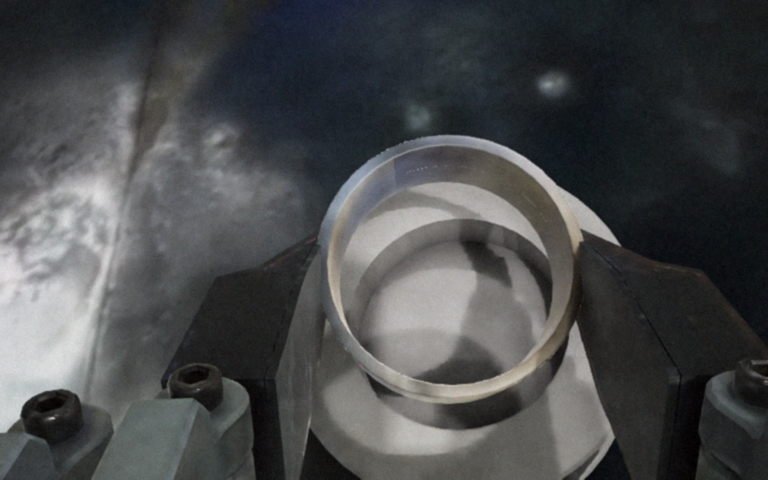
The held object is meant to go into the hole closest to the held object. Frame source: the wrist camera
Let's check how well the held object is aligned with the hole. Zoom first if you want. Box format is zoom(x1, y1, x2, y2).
zoom(230, 90, 620, 480)
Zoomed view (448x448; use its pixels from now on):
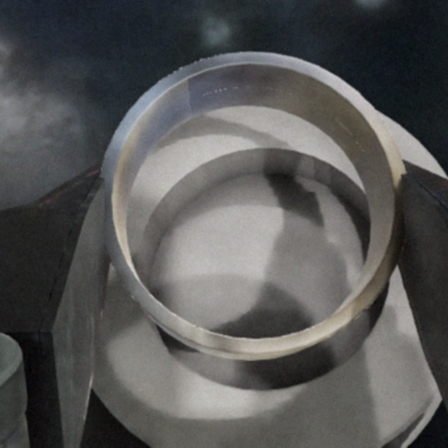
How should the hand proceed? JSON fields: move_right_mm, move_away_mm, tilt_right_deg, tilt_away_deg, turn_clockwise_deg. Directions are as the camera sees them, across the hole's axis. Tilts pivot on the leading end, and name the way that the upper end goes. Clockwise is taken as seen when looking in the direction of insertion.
{"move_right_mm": 0.0, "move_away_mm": -0.5, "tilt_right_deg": -5, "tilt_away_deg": 13, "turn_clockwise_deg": 0}
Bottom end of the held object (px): (247, 222)
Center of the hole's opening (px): (260, 261)
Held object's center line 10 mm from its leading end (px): (249, 209)
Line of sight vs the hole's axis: 20.0°
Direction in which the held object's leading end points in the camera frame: [0.04, 0.25, 0.97]
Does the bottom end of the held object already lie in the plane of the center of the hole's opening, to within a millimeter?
No
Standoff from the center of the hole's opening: 18 mm
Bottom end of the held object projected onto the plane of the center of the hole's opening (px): (259, 259)
